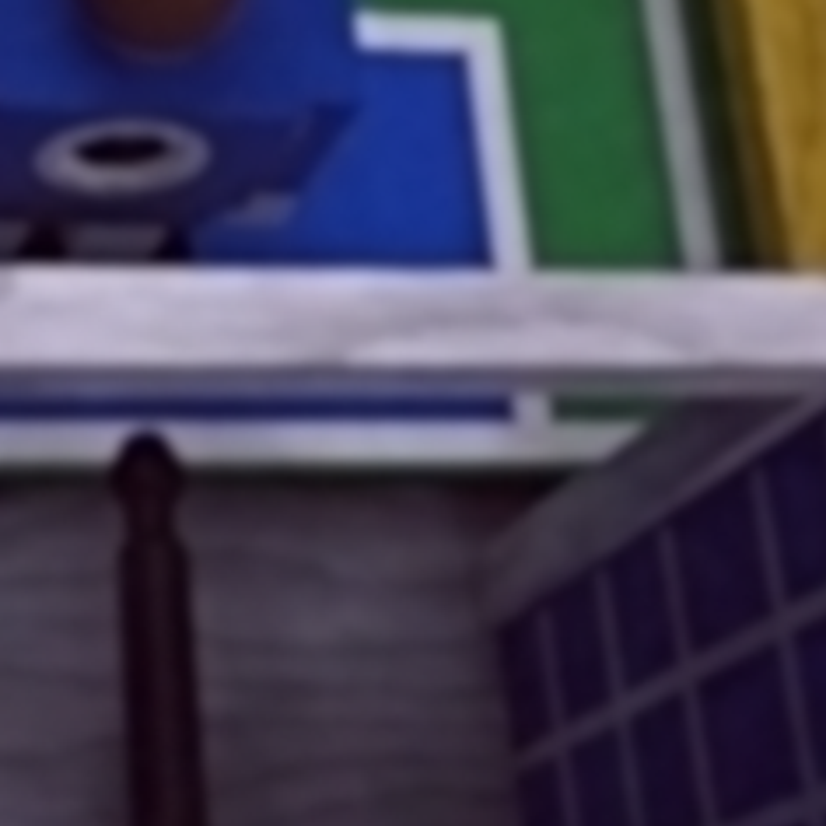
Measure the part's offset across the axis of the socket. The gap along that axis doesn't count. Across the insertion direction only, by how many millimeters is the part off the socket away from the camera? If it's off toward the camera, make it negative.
-1.5 mm

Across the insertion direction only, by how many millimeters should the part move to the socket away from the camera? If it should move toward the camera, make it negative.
+1.5 mm

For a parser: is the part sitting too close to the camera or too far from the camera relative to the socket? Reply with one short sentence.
It is too close to the camera.
